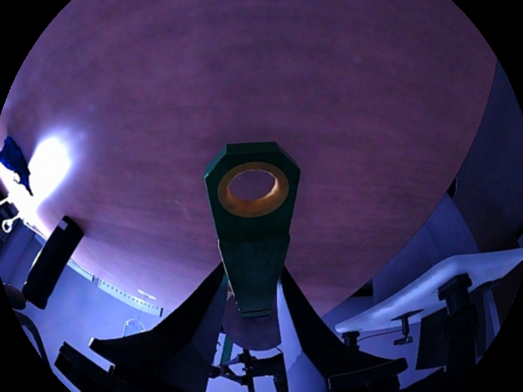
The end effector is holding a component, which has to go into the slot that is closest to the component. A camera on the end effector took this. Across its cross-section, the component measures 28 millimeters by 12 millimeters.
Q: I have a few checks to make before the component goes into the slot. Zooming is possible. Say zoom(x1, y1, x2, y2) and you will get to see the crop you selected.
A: zoom(190, 250, 290, 350)
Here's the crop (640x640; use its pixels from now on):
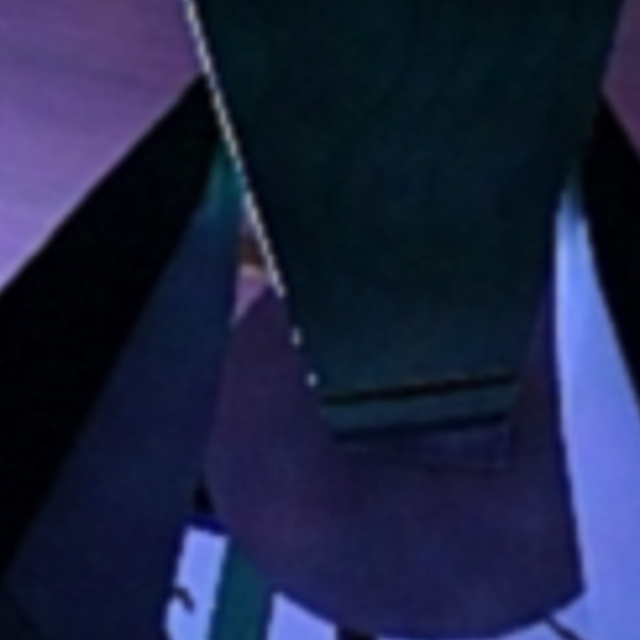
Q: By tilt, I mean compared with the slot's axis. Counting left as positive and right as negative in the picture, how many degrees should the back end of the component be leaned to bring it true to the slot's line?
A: 6°
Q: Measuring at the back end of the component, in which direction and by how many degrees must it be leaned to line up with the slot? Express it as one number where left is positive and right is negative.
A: +6°
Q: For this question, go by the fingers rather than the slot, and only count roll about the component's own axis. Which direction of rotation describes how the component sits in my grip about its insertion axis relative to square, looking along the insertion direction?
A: Counterclockwise
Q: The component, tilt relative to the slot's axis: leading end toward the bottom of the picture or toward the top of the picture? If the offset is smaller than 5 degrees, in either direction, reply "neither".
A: neither
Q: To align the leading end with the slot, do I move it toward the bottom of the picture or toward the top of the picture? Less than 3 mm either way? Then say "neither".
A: neither
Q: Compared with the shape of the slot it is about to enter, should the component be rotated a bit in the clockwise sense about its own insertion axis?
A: Yes
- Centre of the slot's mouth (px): [424, 425]
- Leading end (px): [416, 403]
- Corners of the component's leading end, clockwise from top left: [327, 378], [495, 359], [506, 425], [334, 445]
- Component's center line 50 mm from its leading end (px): [413, 321]
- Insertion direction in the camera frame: [0.08, 0.74, 0.67]
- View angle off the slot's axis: 13 degrees
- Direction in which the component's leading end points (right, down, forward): [-0.02, 0.75, 0.66]
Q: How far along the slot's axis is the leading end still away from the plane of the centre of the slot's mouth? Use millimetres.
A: Unclear from nearly end-on: probably 1 to 24 mm. A side view would help.
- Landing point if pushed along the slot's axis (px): [426, 422]
